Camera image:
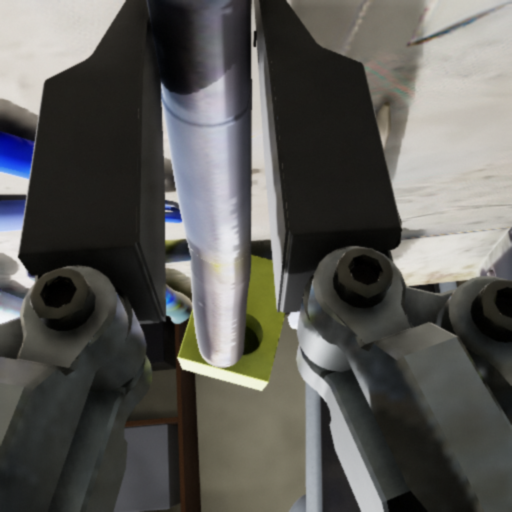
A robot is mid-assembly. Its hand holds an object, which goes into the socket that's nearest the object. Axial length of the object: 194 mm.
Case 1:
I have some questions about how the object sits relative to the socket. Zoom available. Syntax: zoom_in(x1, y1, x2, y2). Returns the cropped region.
zoom_in(130, 250, 310, 430)
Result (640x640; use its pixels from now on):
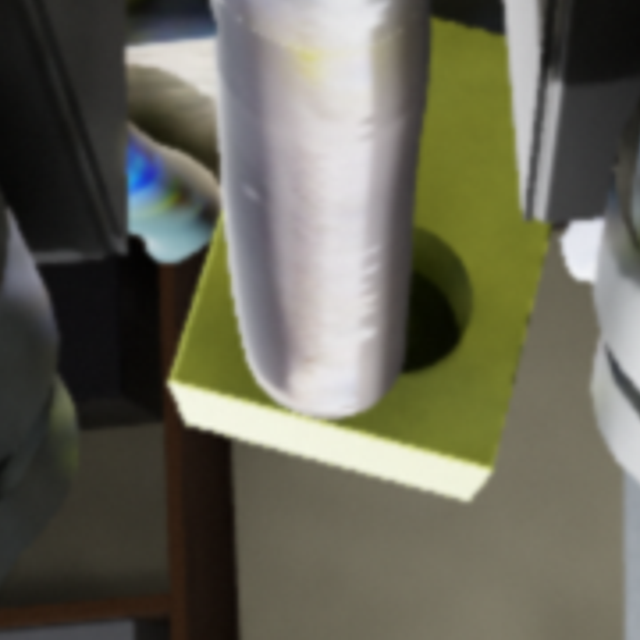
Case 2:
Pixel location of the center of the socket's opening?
[392, 295]
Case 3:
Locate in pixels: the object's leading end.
[326, 344]
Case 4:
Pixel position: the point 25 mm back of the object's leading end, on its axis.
[322, 263]
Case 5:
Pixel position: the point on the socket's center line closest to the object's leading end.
[398, 265]
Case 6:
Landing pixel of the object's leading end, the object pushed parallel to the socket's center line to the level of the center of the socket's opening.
[325, 369]
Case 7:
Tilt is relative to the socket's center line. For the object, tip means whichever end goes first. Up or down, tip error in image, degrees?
Down 9.3°
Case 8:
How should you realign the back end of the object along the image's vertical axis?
Tilt it down
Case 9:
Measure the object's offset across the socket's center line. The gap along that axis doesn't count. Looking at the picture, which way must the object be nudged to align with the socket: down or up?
Up
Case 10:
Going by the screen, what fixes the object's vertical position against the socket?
Bring it higher
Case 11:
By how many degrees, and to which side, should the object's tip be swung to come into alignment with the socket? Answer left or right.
1.7 degrees, left
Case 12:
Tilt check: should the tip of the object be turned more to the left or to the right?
left
